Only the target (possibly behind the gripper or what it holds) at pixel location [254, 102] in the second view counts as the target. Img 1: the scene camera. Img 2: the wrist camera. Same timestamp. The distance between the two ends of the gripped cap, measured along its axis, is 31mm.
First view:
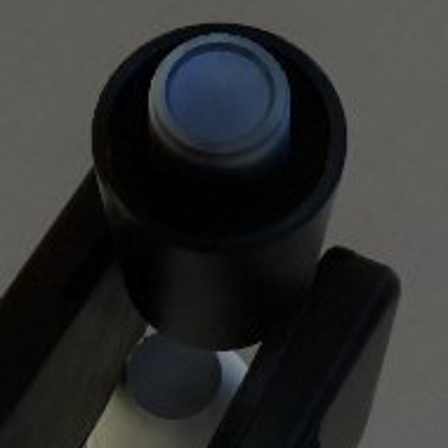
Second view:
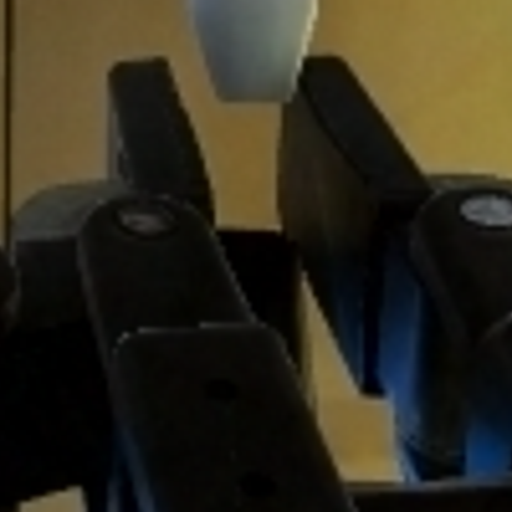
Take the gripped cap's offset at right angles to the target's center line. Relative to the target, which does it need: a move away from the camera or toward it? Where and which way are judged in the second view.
toward

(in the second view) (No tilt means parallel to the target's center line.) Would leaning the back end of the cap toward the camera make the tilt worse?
No

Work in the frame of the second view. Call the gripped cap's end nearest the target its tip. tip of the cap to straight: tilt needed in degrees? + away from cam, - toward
+5°

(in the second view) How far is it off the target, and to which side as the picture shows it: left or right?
3 mm to the left
